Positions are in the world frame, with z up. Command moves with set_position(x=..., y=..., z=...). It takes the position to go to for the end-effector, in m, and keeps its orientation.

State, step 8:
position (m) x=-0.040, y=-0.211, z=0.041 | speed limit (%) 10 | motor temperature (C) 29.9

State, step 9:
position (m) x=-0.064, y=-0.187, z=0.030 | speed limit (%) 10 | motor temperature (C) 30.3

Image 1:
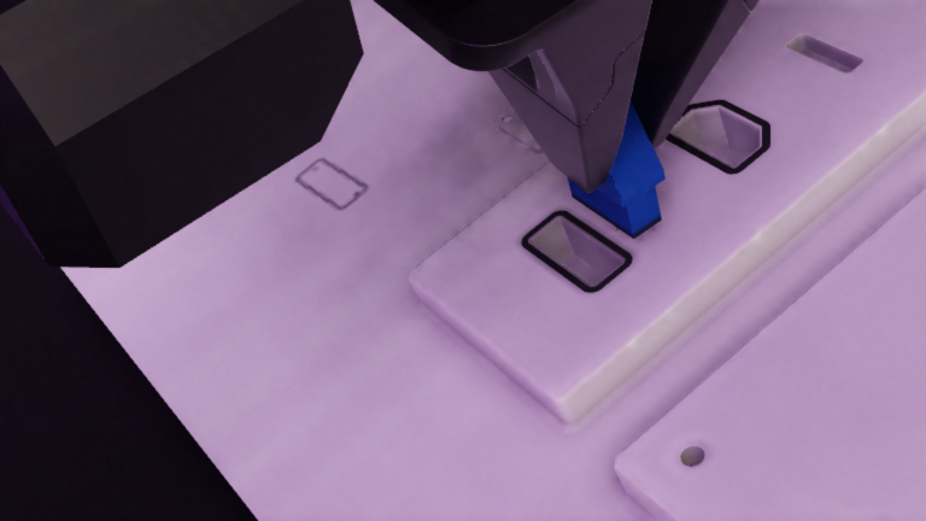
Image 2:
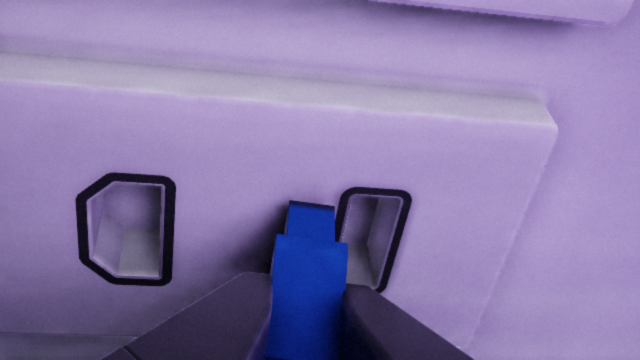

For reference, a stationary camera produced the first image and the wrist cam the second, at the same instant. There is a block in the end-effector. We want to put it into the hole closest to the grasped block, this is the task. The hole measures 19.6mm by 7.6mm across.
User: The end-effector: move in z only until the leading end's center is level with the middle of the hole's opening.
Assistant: set_position(x=-0.064, y=-0.187, z=0.027)

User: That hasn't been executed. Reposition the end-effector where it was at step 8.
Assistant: set_position(x=-0.040, y=-0.211, z=0.041)

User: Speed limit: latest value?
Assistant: 10%

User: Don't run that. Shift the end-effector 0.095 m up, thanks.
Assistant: set_position(x=-0.064, y=-0.187, z=0.125)
